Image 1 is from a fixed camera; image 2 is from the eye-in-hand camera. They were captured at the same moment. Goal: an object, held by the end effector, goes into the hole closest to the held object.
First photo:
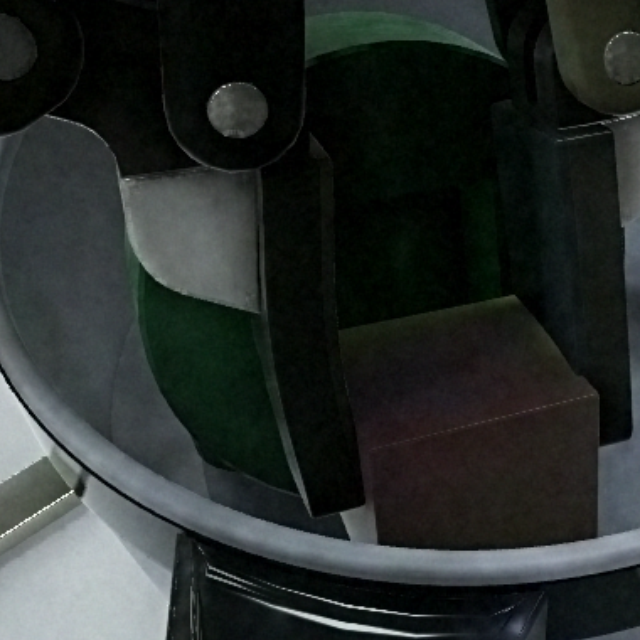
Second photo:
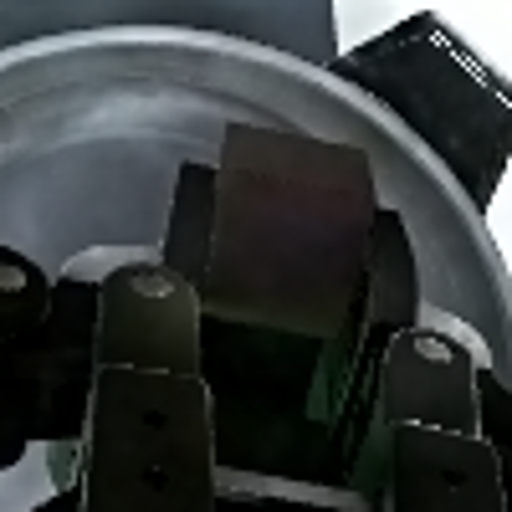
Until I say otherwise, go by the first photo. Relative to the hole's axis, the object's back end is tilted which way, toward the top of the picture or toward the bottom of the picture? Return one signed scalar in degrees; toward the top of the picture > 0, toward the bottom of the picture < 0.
-3

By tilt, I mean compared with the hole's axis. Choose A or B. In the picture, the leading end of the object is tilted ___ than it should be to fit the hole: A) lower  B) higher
B

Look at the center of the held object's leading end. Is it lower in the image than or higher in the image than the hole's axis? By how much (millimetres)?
lower, 12 mm

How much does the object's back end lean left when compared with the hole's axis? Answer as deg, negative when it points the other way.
0
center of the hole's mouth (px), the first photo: (405, 291)
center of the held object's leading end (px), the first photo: (425, 400)
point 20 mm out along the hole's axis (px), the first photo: (454, 357)
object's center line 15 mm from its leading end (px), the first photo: (463, 466)
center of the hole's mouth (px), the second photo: (249, 365)
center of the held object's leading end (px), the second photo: (266, 292)
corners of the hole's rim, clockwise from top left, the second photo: (178, 312), (323, 338), (329, 423), (165, 395)
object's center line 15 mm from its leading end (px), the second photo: (284, 213)
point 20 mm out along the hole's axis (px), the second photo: (273, 261)
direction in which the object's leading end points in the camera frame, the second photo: [-0.21, 0.96, 0.18]
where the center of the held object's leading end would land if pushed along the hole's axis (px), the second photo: (257, 330)
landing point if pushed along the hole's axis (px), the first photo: (407, 372)

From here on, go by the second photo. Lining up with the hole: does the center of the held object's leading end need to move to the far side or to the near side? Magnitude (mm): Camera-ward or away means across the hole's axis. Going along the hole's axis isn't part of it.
near side, 12 mm
